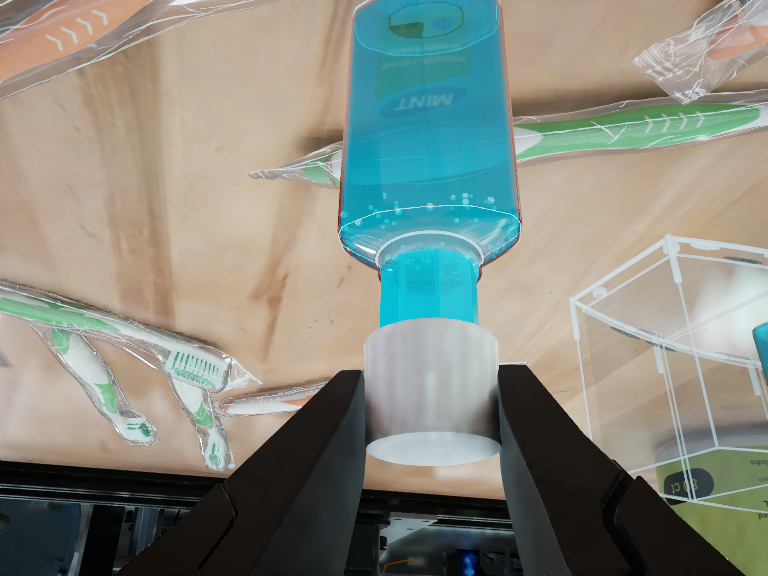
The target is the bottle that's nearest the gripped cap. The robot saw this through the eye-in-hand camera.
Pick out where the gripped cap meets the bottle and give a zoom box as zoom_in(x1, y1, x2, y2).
zoom_in(280, 310, 500, 530)
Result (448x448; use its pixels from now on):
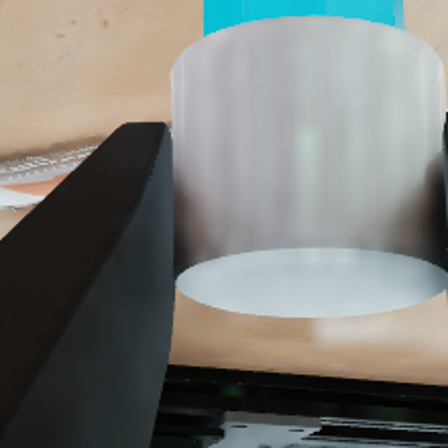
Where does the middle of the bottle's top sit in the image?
(304, 59)
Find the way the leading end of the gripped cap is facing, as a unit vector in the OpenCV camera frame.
[0.01, -0.88, 0.47]
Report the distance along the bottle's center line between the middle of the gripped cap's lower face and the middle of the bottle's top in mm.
2 mm
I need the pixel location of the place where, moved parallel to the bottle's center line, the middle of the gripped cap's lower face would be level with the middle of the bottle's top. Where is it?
(305, 47)
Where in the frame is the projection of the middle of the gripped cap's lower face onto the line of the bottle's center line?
(305, 84)
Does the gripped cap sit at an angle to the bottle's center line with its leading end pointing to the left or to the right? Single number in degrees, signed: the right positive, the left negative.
-1
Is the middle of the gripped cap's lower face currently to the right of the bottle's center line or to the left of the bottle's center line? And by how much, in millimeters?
0 mm
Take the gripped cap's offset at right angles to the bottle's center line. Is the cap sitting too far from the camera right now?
No
